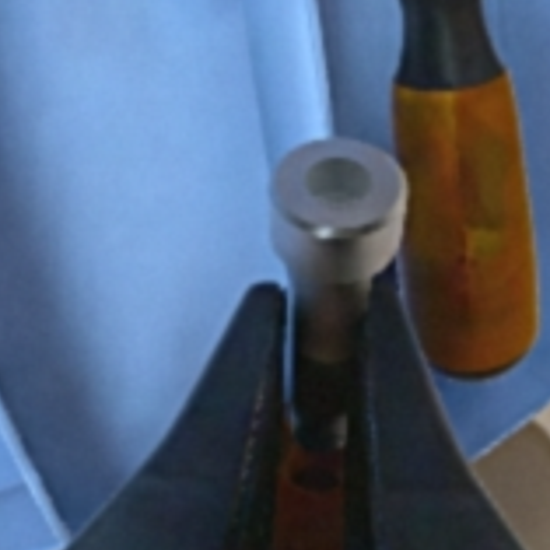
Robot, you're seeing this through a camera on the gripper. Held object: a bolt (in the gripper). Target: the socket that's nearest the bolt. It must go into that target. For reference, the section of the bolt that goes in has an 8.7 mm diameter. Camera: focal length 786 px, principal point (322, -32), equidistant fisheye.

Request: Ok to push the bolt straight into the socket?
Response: No. Shift the bolt 2 mm towards the camera. Then push it straight in.
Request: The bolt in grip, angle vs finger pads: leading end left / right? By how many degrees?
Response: 0°
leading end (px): (320, 429)
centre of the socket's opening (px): (316, 464)
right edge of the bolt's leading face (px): (349, 432)
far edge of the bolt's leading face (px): (322, 405)
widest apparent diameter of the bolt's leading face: 59 px
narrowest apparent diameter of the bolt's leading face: 49 px
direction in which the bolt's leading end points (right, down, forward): [-0.03, 0.86, 0.51]
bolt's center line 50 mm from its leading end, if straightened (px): (337, 230)
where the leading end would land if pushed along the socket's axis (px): (317, 454)
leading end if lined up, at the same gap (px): (318, 440)
